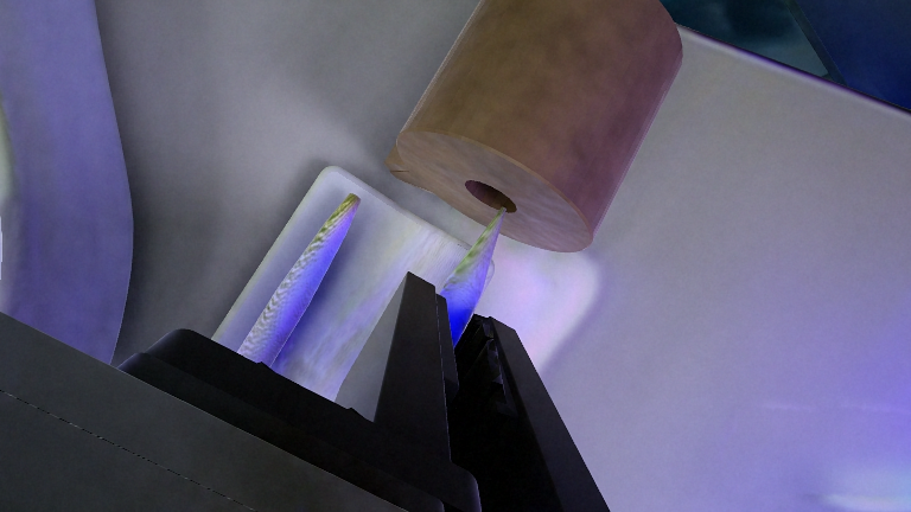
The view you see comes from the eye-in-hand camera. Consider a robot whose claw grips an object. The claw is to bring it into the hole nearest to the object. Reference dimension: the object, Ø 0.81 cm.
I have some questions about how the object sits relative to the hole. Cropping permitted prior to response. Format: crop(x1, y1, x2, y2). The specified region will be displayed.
crop(350, 160, 540, 350)
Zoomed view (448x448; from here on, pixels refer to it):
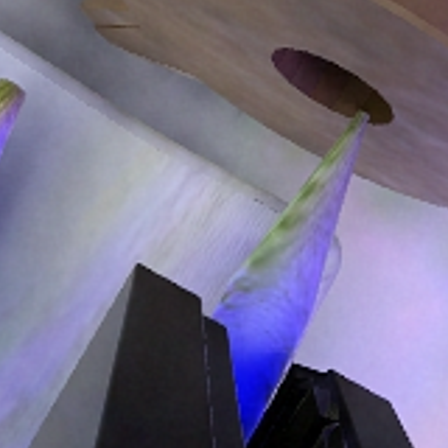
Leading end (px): (363, 113)
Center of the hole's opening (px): (332, 87)
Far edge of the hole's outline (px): (322, 106)
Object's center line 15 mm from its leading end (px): (295, 249)
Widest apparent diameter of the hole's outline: 138 px
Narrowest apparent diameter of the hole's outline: 43 px
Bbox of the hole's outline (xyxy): [270, 47, 394, 125]
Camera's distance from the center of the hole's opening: 14.2 cm
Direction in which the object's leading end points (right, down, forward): [0.44, -0.86, 0.26]
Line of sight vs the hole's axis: 72°
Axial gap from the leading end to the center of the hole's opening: 0.001 m
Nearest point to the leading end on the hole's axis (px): (327, 95)
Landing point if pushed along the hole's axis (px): (368, 105)
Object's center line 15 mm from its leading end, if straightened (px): (289, 249)

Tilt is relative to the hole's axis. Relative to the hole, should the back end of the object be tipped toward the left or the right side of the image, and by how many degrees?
Toward the left side, 2 degrees

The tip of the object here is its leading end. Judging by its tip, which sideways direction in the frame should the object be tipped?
Right

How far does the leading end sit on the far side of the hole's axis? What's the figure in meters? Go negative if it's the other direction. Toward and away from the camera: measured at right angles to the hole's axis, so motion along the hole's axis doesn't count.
0.000

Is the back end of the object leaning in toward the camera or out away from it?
toward

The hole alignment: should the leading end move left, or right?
Left

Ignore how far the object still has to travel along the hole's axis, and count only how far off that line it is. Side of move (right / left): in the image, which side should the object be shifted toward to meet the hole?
Left
